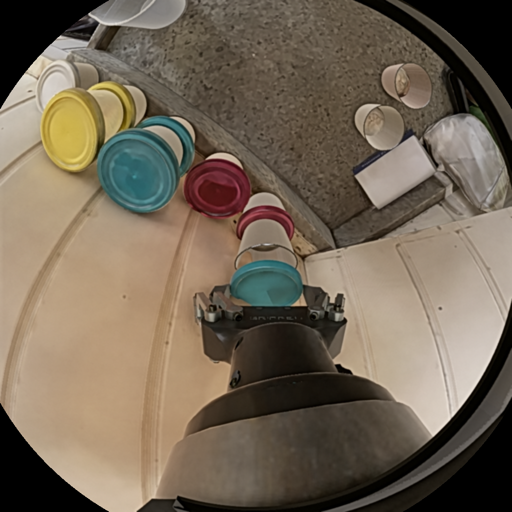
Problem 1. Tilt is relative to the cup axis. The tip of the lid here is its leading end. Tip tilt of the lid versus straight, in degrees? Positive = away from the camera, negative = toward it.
+8°
